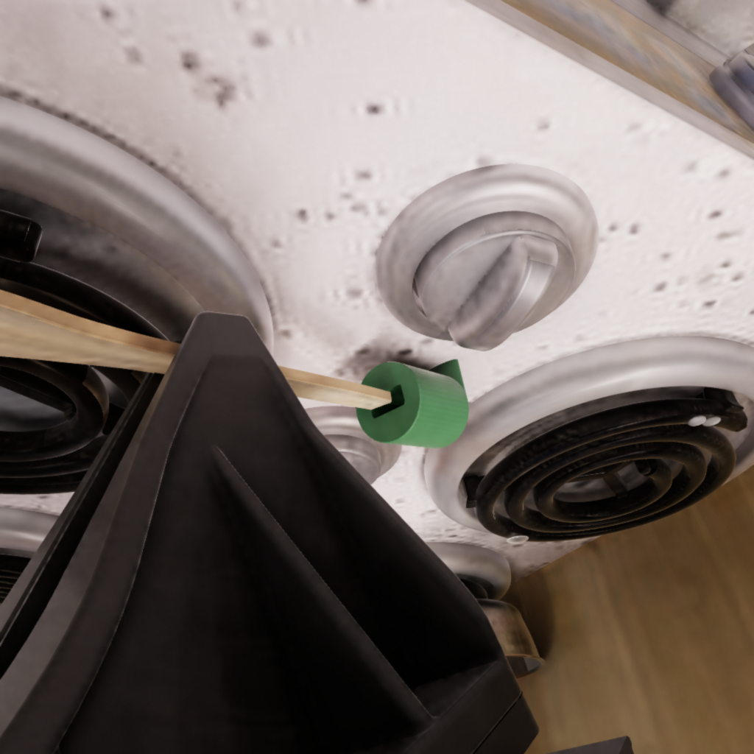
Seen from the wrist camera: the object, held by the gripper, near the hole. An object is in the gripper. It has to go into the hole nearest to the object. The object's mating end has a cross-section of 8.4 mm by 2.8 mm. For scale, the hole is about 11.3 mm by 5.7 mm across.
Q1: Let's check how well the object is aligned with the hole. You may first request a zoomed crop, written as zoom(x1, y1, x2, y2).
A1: zoom(290, 330, 420, 460)
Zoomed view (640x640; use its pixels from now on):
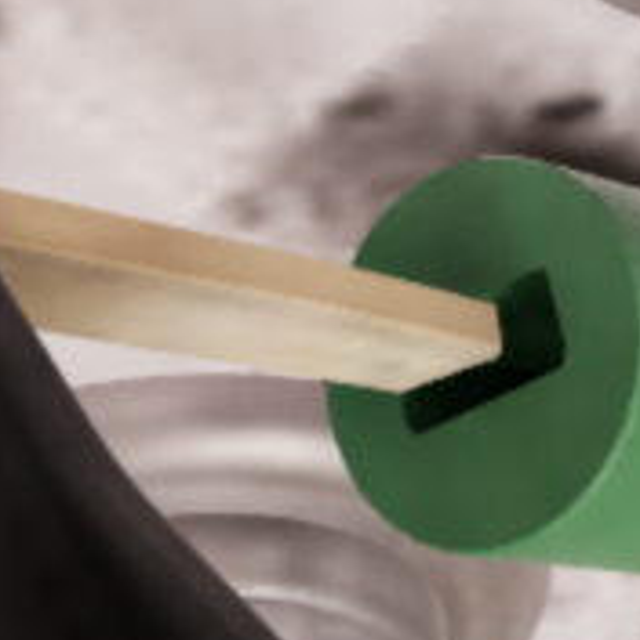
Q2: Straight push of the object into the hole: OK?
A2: No. Twist the object 5 degrees anticlockwise, as seen from its tail end. Then guide it straight in.
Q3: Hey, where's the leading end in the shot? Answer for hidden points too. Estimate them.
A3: (444, 350)
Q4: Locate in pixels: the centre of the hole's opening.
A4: (476, 352)
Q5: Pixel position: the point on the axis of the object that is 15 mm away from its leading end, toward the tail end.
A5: (254, 311)
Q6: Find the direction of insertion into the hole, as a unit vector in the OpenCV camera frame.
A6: [0.63, 0.15, 0.76]
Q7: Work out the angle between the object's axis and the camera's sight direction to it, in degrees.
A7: 39 degrees
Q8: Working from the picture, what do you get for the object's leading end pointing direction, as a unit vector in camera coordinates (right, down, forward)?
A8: [0.62, 0.16, 0.77]
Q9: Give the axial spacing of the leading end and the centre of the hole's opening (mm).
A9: 2.9 mm
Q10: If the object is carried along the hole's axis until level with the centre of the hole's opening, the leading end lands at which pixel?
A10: (478, 356)
